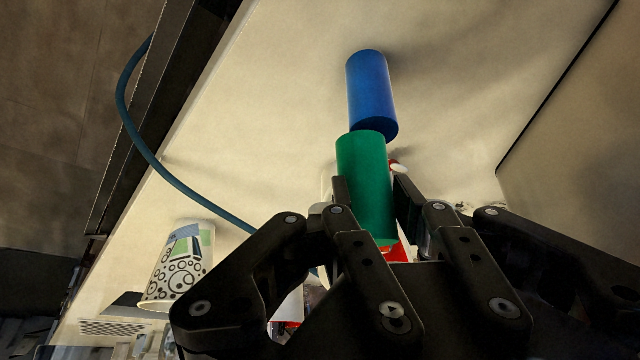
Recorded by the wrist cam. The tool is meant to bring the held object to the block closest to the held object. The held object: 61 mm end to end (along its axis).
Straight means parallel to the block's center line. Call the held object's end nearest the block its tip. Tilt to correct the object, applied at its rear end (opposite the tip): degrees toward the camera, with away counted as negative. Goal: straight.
11°
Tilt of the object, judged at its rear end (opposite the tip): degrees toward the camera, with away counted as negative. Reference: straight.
-11°
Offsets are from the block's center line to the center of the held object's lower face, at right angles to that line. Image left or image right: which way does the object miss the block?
Image left
